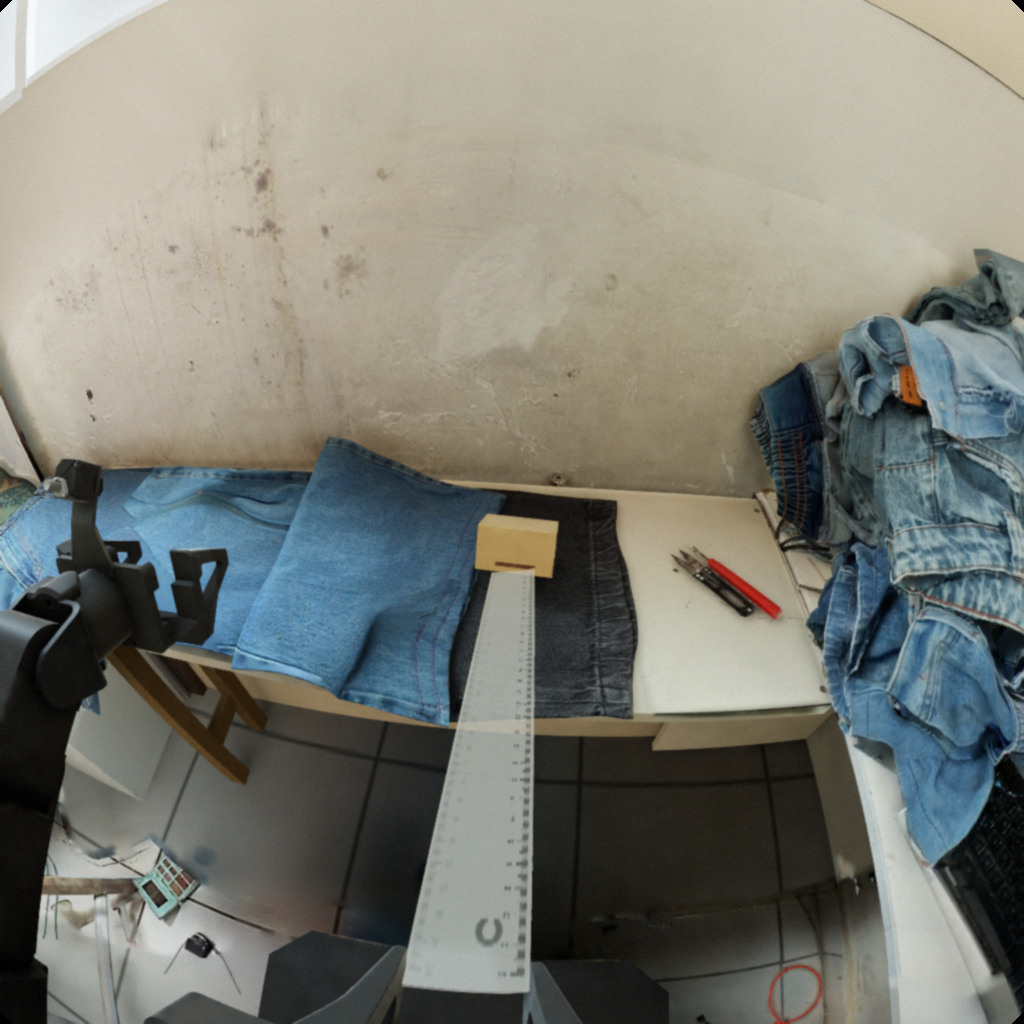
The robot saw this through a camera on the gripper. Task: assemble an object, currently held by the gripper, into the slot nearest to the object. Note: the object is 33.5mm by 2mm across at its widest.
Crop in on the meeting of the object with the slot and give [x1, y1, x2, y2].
[460, 520, 590, 650]
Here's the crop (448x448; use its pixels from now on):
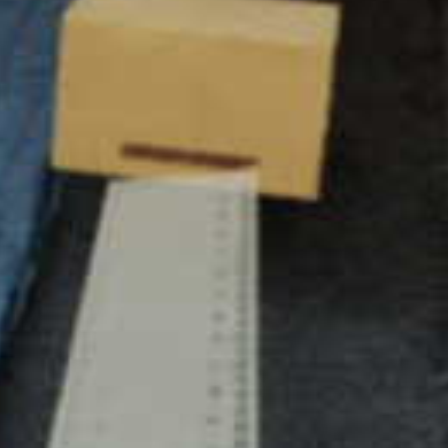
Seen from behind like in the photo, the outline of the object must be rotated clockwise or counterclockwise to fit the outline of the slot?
clockwise
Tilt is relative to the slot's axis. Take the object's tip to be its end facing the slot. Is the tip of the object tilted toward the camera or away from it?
toward
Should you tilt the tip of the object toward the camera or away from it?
away
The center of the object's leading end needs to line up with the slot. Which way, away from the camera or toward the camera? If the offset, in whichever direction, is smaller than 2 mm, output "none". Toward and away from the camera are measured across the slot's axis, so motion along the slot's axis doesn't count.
Away
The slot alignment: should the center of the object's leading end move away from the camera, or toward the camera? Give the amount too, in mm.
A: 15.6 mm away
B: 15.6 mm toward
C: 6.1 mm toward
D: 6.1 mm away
D
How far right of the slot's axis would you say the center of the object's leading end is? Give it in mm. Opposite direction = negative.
0.6
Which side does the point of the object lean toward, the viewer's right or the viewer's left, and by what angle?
The viewer's left, 5°
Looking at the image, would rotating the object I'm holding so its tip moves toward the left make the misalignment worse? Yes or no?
Yes
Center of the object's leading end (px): [183, 180]
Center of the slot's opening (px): [189, 157]
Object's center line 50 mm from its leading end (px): [173, 269]
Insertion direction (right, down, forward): [0.12, -0.19, 0.98]
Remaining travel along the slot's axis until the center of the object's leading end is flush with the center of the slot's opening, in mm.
Hard to tell from this far: roughly 3 to 47 mm. A closer look would help.
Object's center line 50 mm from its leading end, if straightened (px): [154, 256]
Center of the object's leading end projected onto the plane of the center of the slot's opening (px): [199, 136]
